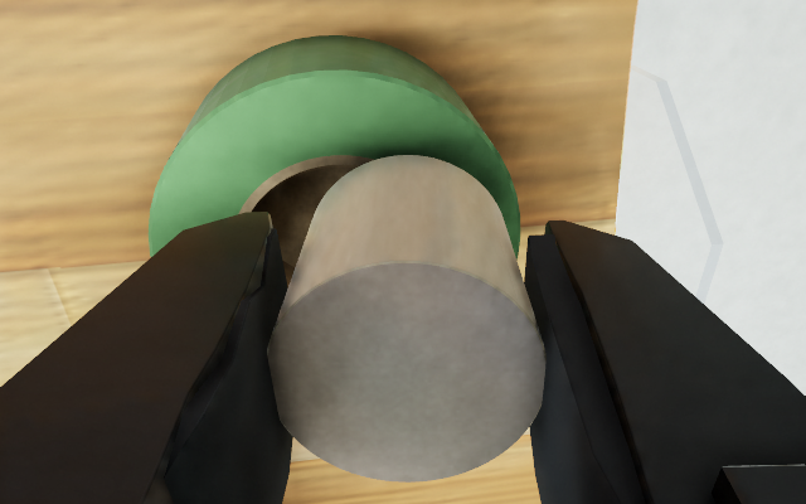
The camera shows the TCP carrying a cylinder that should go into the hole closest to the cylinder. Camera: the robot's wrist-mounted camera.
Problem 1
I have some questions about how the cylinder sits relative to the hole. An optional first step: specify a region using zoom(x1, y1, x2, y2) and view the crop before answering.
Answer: zoom(200, 0, 700, 500)
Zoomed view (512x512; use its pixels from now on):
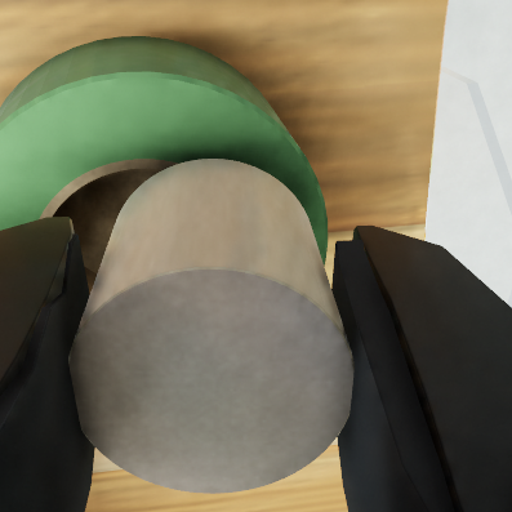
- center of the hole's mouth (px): (145,263)
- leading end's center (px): (212,254)
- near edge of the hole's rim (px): (128,169)
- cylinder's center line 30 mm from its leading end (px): (210,392)
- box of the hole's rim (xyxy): [40, 168, 245, 343]
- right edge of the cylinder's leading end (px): (314,245)
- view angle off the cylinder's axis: 28°
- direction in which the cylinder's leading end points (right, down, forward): [0.01, -0.47, 0.88]
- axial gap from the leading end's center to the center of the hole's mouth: 5 mm
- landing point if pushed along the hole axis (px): (208,238)
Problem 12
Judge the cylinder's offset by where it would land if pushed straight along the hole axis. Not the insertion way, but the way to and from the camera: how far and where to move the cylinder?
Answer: 3 mm farther from the camera
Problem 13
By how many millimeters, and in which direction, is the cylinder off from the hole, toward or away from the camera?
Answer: 3 mm toward the camera
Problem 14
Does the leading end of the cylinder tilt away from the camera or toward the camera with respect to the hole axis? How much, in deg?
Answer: away, 4°
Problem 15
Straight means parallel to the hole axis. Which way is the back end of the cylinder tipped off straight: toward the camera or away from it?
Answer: The back end is tipped toward the camera.
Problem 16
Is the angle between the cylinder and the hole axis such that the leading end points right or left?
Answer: right
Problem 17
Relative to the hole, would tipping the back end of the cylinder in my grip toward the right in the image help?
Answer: Yes
